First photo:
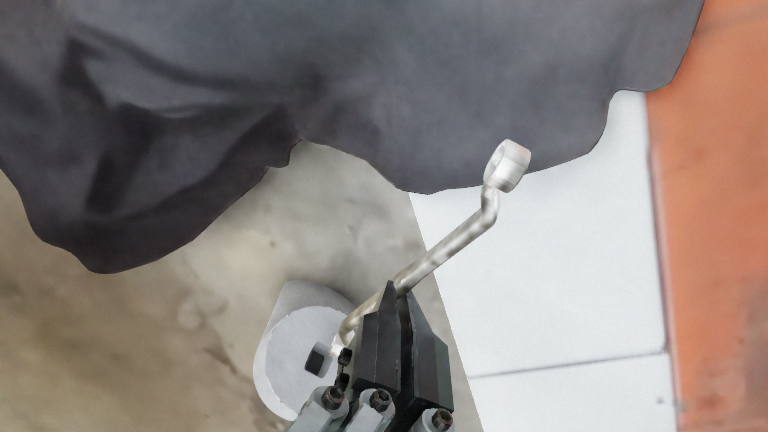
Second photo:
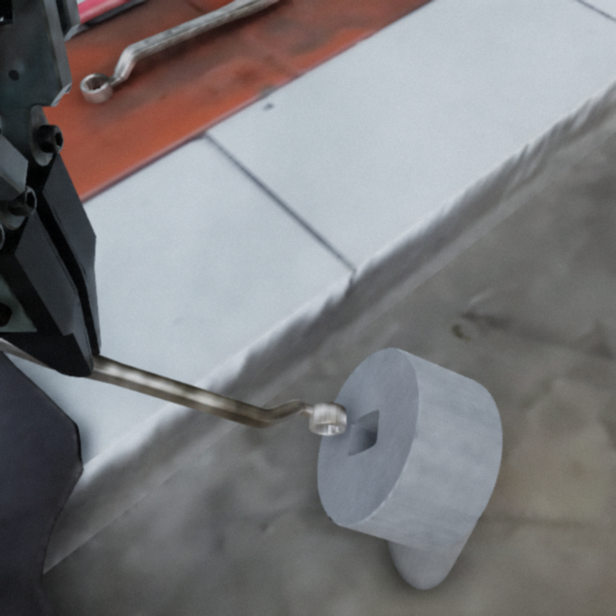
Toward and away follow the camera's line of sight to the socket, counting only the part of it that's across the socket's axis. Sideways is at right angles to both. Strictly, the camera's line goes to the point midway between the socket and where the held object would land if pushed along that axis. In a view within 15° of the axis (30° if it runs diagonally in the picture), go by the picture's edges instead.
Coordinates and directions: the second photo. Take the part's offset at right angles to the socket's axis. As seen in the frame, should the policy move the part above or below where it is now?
Below
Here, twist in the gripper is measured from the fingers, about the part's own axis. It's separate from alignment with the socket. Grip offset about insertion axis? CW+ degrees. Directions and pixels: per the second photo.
+6°
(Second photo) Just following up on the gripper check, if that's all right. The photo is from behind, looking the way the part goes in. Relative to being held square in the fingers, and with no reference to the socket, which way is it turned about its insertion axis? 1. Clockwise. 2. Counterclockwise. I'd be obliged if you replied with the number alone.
1
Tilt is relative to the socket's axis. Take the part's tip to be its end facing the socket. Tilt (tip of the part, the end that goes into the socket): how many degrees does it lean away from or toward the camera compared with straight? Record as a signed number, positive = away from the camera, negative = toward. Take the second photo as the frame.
-4°
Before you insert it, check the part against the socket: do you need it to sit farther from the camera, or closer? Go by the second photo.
Closer
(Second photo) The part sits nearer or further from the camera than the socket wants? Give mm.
Further, 8.4 mm.
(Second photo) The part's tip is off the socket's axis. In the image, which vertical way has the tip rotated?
Up
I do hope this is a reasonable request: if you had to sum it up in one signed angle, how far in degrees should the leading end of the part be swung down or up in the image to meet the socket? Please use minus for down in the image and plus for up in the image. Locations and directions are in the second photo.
-3°
